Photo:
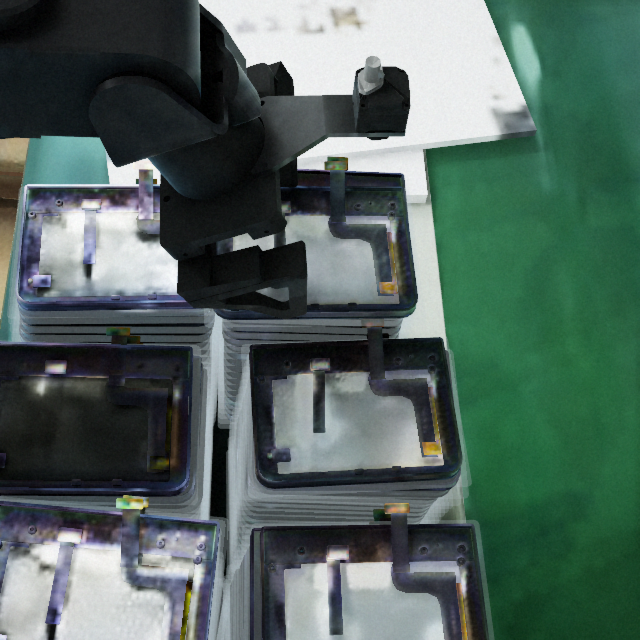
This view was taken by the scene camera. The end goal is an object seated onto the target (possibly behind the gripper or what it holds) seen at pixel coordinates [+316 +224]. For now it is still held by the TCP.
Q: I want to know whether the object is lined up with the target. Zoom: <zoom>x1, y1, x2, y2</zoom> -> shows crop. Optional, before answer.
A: <zoom>80, 90, 450, 460</zoom>
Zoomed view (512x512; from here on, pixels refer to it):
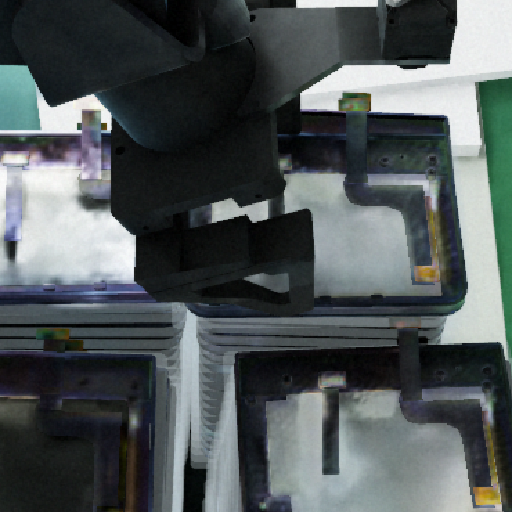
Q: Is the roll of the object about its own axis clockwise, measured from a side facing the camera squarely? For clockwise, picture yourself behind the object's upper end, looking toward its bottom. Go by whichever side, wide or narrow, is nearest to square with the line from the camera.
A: no
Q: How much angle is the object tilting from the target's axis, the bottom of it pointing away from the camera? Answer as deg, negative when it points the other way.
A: +1
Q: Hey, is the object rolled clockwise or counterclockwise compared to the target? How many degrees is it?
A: counterclockwise, 2°
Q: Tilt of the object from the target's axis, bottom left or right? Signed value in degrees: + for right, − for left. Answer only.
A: +1
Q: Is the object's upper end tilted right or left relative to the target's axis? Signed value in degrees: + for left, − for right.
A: +1
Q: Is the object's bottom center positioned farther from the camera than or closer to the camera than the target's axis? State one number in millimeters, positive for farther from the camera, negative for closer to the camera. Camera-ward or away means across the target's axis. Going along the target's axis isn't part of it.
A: -33.7
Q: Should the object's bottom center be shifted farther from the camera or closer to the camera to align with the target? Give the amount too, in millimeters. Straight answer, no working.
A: farther, 33.7 mm
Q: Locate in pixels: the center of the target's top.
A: [326, 186]
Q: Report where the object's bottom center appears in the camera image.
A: [320, 227]
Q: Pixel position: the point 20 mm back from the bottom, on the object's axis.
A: [324, 201]
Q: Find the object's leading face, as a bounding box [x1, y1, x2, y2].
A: [170, 134, 480, 329]
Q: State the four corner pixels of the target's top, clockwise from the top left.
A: [196, 103], [449, 114], [464, 274], [192, 265]
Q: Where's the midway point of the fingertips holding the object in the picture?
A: [292, 219]
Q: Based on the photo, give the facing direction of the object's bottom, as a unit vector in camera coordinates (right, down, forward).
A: [-0.09, 0.49, 0.87]
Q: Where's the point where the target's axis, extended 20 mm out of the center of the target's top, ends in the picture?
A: [331, 160]
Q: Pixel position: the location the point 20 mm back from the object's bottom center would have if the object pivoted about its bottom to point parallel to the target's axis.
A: [325, 201]
